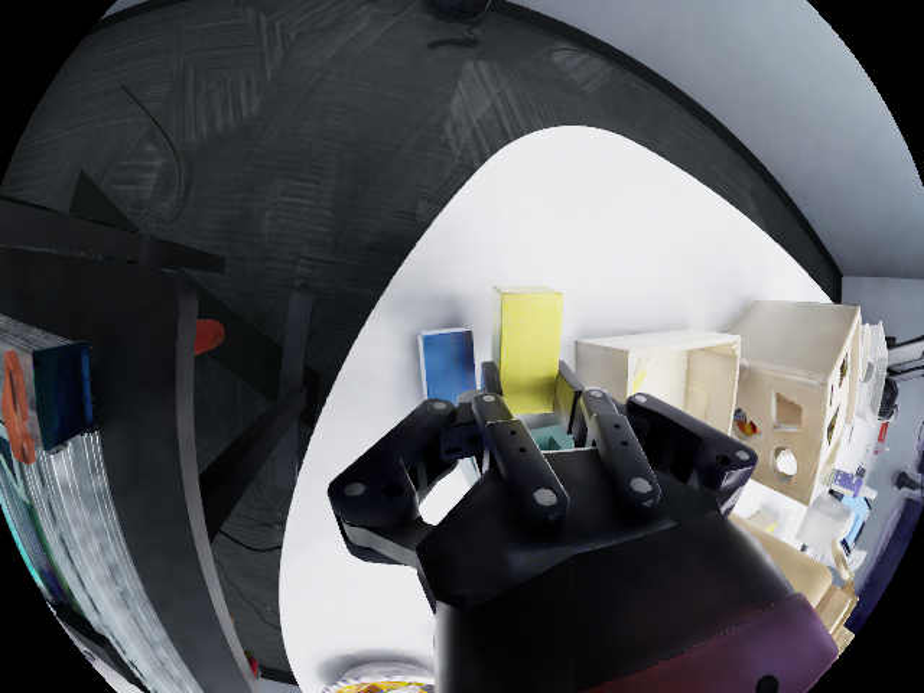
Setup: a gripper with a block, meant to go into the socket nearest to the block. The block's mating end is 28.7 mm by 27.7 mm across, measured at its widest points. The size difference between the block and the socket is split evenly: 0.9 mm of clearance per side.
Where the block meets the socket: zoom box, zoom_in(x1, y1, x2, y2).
zoom_in(380, 230, 670, 520)
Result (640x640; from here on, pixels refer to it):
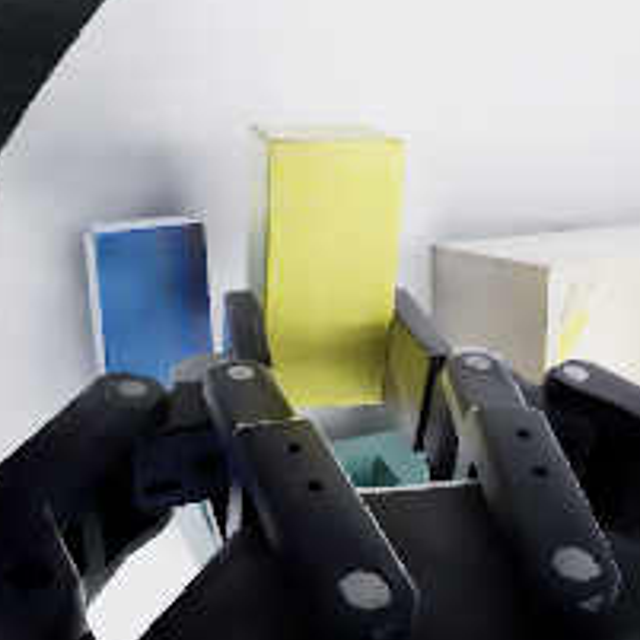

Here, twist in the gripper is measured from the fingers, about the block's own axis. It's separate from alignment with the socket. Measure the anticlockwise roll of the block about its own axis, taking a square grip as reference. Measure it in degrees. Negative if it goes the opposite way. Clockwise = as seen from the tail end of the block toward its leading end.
+2

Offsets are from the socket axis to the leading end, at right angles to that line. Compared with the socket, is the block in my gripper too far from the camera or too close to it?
It's too close to the camera.

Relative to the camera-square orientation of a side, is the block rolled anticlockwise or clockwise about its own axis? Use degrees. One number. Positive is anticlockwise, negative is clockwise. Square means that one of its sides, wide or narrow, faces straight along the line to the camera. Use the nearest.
+14

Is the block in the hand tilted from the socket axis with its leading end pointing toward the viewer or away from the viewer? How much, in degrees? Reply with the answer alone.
toward, 4°

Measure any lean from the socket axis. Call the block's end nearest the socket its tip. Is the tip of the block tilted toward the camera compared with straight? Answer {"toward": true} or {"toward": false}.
{"toward": true}

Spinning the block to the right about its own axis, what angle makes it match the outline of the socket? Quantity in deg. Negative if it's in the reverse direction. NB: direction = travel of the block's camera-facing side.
+10

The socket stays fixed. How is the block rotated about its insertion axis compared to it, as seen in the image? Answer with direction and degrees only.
clockwise 10 degrees

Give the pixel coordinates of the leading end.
(310, 381)

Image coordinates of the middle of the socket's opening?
(350, 493)

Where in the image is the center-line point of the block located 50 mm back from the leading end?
(320, 173)

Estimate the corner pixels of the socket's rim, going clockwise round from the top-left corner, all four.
(278, 472), (377, 452), (426, 513), (318, 540)

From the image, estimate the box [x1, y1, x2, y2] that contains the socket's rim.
[278, 452, 426, 540]

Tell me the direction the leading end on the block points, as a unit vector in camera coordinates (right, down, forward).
[0.01, 0.96, 0.30]

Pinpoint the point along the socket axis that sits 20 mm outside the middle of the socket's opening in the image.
(358, 432)

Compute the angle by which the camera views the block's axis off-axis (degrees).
63°

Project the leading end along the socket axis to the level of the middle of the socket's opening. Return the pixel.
(301, 498)
